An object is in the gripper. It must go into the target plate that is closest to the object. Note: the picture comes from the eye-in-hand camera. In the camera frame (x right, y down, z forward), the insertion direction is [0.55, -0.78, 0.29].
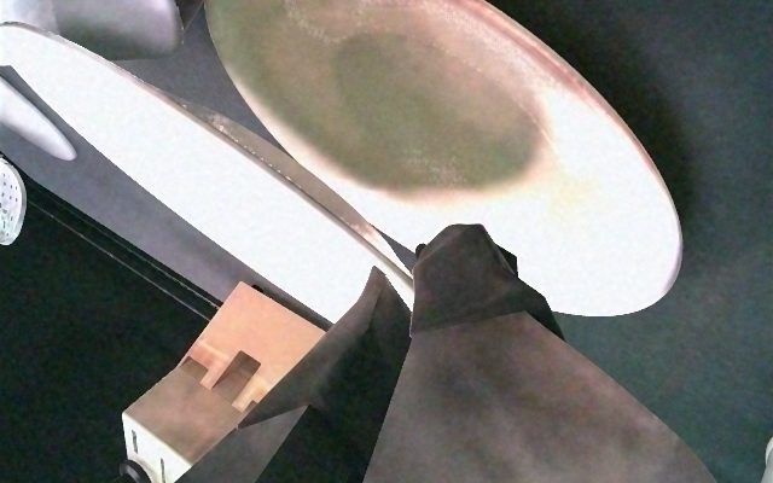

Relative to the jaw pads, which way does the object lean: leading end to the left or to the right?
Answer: Right
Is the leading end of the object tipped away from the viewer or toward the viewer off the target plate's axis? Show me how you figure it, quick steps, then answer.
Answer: Leading end at (285, 194)
10 mm back along its center line: (251, 240)
If it were straight, that would be at (250, 239)
The difference has a component of 0.8 px away from the viewer
At about 1.15 px/mm, that's 0.8 / 1.15 = 0.7 mm
Its back end leans asin(0.7 / 10) = 4° that way, so its leading end points toward the viewer
Answer: Toward
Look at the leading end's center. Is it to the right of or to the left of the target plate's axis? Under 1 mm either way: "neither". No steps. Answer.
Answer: Left
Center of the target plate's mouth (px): (419, 162)
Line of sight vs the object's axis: 79 degrees
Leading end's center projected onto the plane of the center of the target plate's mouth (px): (350, 109)
